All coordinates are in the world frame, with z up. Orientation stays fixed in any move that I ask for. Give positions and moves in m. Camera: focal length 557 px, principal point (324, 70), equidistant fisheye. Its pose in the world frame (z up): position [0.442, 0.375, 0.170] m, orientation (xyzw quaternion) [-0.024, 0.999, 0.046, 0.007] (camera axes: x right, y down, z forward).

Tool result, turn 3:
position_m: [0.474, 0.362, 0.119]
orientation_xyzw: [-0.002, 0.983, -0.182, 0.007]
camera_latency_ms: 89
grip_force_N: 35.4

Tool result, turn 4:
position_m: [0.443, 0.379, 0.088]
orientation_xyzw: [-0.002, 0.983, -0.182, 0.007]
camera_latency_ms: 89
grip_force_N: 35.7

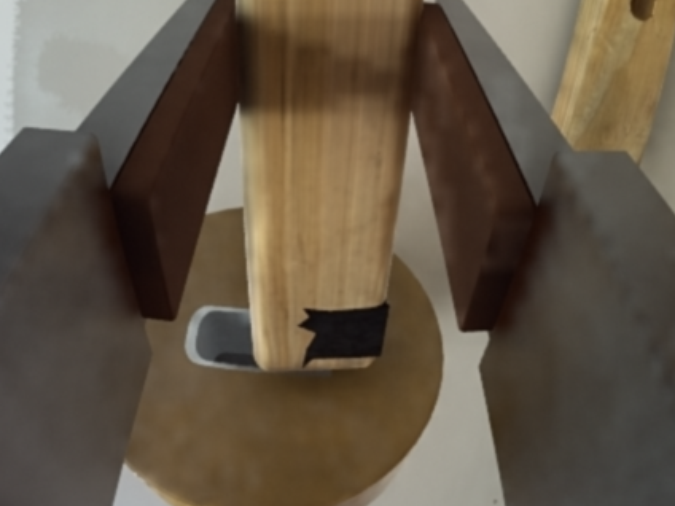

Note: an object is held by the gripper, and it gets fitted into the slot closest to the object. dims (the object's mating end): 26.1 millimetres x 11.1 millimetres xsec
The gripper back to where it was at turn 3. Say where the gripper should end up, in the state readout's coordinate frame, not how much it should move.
[0.474, 0.362, 0.119]

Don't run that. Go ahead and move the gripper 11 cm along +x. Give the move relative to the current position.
[0.110, 0.000, 0.000]
